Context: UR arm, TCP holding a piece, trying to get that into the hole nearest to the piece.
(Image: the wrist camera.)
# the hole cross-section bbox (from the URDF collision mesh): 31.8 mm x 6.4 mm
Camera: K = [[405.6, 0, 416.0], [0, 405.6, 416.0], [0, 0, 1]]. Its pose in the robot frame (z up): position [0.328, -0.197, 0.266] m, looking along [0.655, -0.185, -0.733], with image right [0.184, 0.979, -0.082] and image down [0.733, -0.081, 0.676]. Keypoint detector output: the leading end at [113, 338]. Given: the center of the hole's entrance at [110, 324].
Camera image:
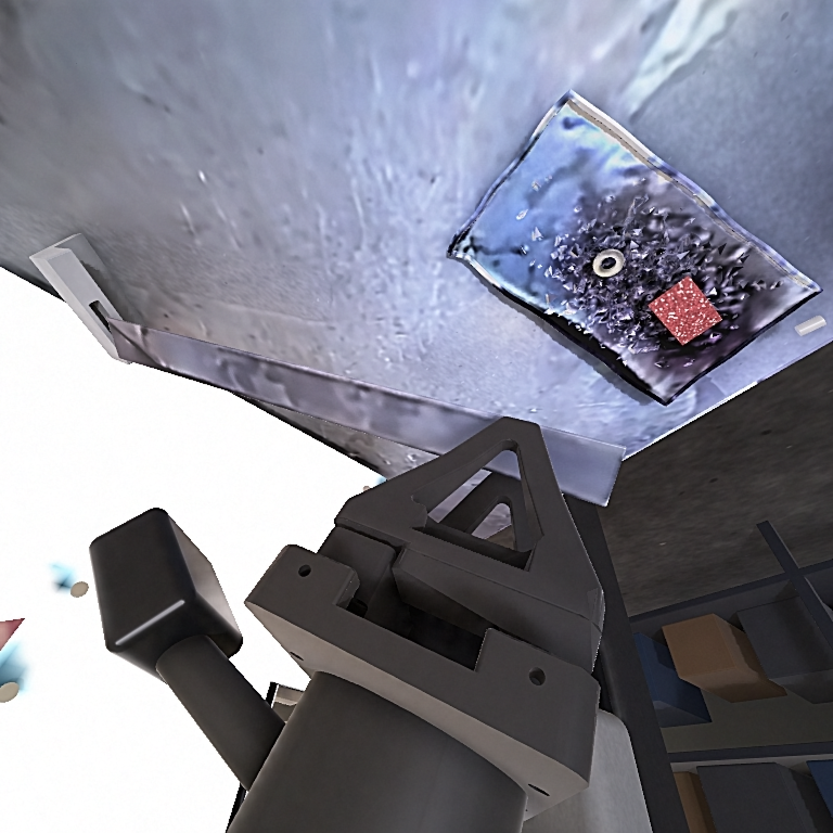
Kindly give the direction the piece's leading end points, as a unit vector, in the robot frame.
[-0.10, -0.93, -0.36]

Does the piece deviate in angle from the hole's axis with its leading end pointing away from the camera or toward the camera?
Toward

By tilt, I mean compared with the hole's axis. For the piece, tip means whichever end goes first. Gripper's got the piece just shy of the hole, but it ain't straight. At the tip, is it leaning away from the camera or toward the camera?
Toward

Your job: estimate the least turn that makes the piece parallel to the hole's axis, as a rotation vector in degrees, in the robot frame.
[7, -3, 5]

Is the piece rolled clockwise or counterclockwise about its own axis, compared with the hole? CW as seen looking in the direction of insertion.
Clockwise

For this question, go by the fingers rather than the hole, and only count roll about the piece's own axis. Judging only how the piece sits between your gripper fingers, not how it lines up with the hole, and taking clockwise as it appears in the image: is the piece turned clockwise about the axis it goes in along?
Yes

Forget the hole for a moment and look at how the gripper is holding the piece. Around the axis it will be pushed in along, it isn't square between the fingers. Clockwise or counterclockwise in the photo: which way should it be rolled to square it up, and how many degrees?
counterclockwise, 17 degrees

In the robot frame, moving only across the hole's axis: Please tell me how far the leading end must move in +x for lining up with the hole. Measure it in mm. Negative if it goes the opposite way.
-5.2

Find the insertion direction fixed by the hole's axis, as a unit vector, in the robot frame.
[0.00, -0.88, -0.47]
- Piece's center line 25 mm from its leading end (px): [138, 345]
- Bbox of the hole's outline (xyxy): [87, 299, 130, 347]
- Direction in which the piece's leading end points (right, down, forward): [-0.90, -0.24, 0.37]
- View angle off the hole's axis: 21 degrees
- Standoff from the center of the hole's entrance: 10.2 mm
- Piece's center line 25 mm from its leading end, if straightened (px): [132, 344]
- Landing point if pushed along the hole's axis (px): [107, 335]
